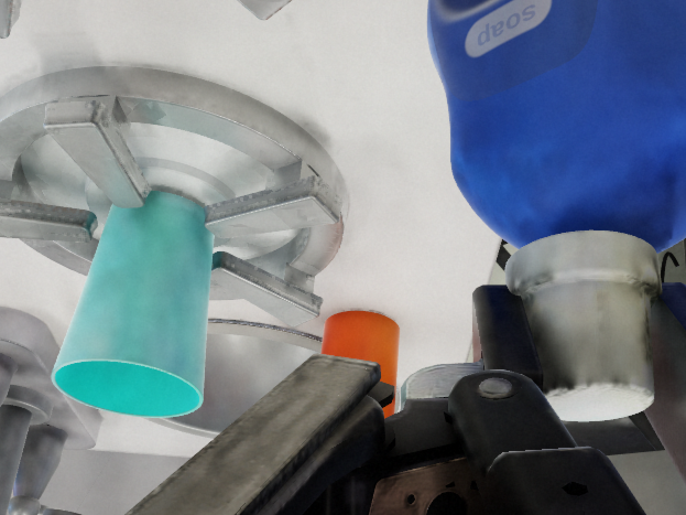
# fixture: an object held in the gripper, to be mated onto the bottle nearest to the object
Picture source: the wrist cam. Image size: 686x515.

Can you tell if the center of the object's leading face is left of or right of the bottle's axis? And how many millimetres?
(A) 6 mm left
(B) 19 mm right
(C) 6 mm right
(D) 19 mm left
A

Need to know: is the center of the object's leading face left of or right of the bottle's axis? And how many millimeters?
6 mm left

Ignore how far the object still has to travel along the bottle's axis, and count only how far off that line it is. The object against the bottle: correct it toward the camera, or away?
away

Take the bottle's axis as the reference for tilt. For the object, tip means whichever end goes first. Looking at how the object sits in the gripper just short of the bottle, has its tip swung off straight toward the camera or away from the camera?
Its tip has swung 5.1° toward the camera.

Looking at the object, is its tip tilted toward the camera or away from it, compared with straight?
toward

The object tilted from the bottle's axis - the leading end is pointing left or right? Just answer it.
left

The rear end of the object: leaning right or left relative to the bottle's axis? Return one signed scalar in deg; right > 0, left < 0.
+2.4

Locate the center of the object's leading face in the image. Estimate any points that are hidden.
(580, 264)

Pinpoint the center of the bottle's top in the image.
(612, 248)

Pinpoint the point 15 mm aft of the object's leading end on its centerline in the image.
(587, 347)

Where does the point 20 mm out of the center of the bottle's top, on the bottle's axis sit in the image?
(618, 353)

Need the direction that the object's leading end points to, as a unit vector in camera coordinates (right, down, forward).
[0.01, -0.91, 0.40]

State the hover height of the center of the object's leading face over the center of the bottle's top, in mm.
5

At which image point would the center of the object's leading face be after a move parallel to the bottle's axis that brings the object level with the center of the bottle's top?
(579, 240)

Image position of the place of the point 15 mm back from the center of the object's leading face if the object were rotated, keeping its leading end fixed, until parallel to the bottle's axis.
(583, 344)
